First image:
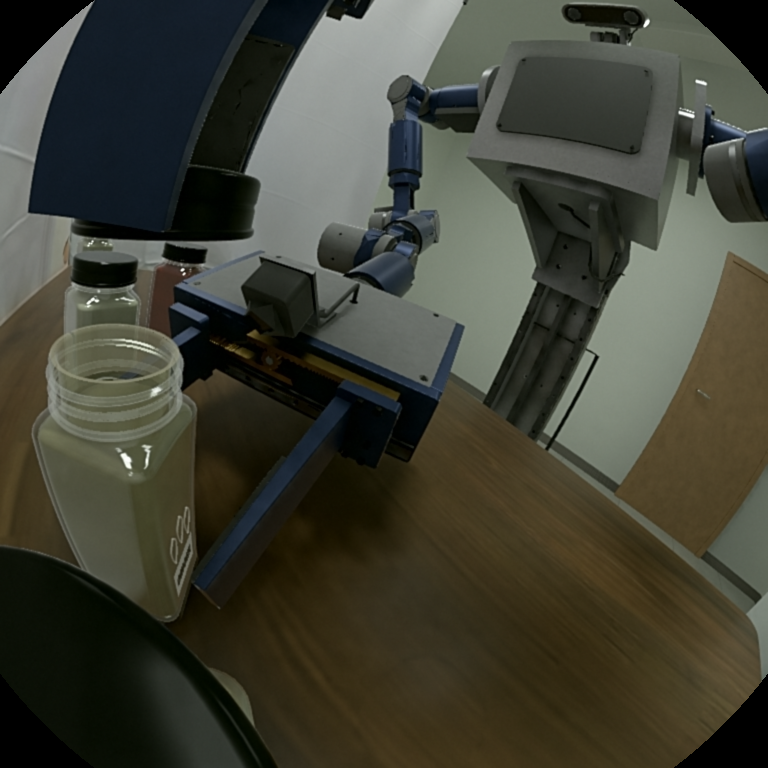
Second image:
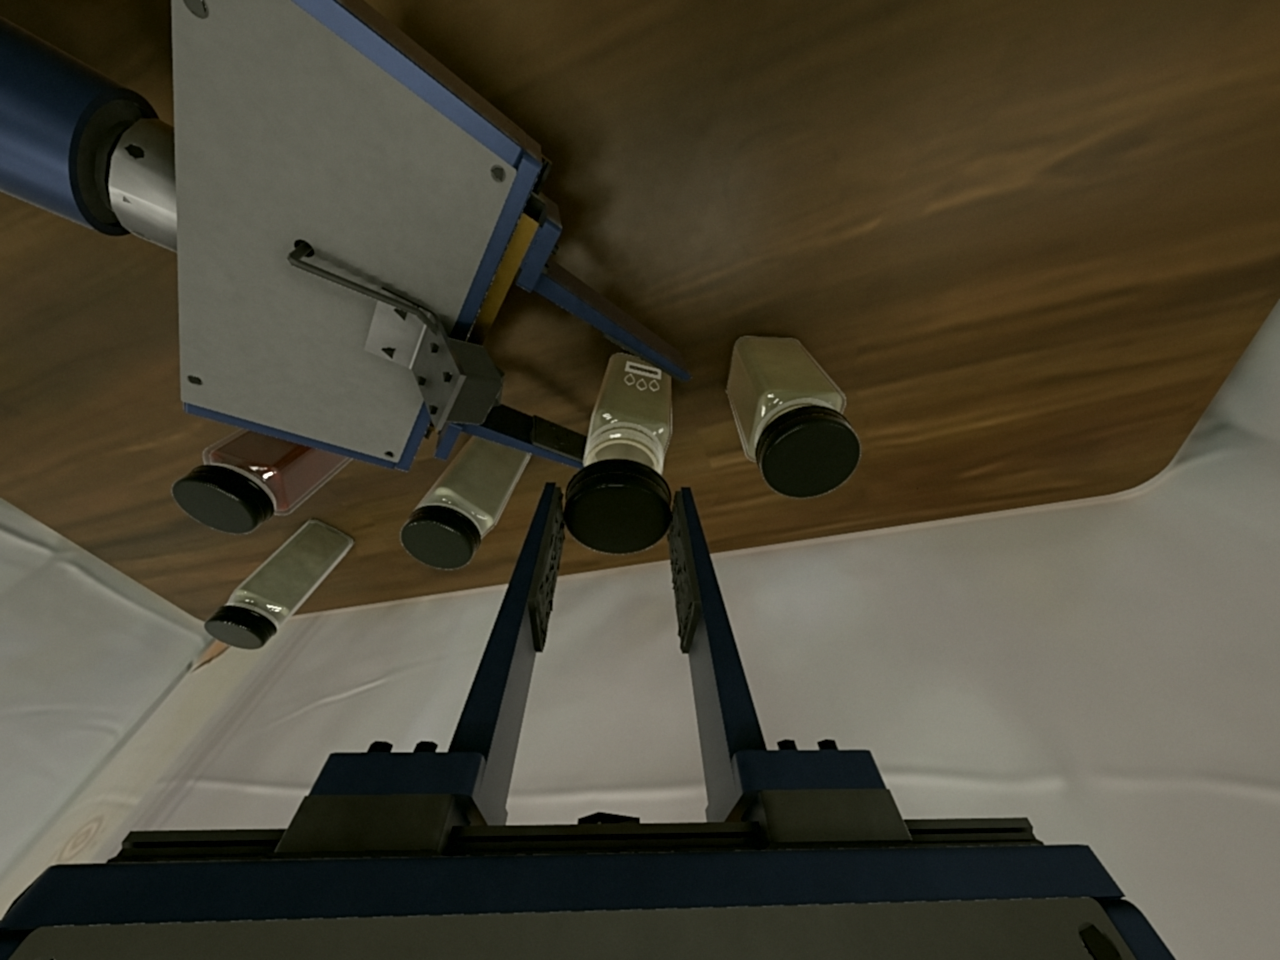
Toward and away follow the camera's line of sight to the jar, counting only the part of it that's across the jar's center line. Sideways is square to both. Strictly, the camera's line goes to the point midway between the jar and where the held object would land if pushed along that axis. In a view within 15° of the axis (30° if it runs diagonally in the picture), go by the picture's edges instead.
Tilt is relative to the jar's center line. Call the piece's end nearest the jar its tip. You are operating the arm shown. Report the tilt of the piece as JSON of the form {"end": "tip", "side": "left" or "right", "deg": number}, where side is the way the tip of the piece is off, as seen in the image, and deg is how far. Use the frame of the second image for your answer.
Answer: {"end": "tip", "side": "left", "deg": 4.2}
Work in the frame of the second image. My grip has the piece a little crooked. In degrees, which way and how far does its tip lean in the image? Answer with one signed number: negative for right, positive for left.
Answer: 4.2°
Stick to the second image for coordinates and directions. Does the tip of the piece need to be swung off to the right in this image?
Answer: Yes.
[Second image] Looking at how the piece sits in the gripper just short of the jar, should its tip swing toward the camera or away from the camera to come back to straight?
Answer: Its tip should swing 4.7° away from the camera.
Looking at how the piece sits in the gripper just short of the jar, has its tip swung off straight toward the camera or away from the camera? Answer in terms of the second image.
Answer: Its tip has swung 4.7° toward the camera.
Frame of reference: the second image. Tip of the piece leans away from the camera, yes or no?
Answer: No
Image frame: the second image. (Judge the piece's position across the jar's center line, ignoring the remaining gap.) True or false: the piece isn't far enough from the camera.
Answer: True
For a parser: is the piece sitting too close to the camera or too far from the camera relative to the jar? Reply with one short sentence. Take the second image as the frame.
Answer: It is too close to the camera.
